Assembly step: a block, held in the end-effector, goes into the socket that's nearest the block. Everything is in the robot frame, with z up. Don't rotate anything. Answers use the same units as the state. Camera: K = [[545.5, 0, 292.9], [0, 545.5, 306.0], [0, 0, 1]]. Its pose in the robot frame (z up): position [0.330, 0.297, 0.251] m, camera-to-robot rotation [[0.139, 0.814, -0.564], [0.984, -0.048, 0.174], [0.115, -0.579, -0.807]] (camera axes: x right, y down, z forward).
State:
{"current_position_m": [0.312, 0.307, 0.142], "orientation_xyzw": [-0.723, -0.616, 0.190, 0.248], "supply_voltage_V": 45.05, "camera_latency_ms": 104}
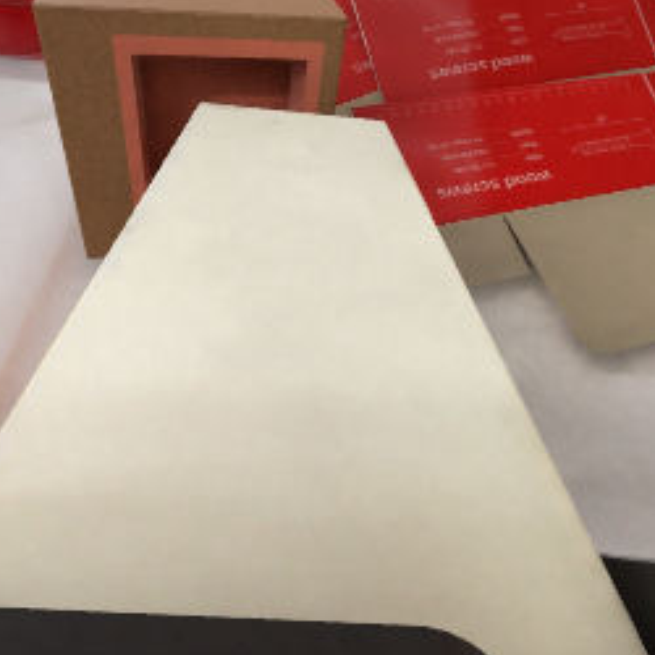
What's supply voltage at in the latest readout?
45.05 V
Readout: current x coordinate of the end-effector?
0.312
